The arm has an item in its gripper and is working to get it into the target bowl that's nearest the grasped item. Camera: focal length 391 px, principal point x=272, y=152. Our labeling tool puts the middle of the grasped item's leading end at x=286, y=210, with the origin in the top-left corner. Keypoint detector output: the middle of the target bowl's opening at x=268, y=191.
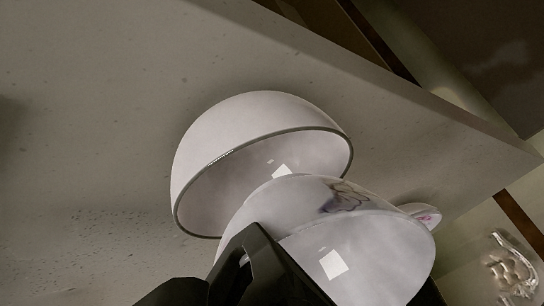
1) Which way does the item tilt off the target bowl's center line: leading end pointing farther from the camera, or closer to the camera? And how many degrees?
Farther, 18 degrees
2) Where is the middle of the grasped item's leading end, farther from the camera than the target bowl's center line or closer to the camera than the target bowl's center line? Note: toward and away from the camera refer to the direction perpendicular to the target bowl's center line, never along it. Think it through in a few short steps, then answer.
Leading end at x=286, y=210, target bowl at x=268, y=191
Gap along the axis ≈ 12.5 mm
Pushed straight in, it lands at x=278, y=192
Its miss has a component of 5.2 px farther from the camera
Scale that way ≈ 0.73 px/mm
Offset = 5.2 / 0.73 = 7.1 mm
So: Farther
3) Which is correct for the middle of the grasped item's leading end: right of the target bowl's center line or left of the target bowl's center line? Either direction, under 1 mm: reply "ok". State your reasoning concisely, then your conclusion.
Leading end at x=286, y=210, target bowl at x=268, y=191
Gap along the axis ≈ 12.5 mm
Pushed straight in, it lands at x=278, y=192
Its miss has a component of 8.6 px right
Scale that way ≈ 1.7 px/mm
Offset = 8.6 / 1.7 = 5.1 mm
So: Right
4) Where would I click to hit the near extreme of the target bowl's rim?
x=246, y=146
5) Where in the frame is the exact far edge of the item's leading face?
x=298, y=238
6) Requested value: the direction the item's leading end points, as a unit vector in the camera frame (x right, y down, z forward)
[-0.28, -0.60, 0.75]
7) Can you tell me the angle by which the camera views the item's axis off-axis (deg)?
50 degrees
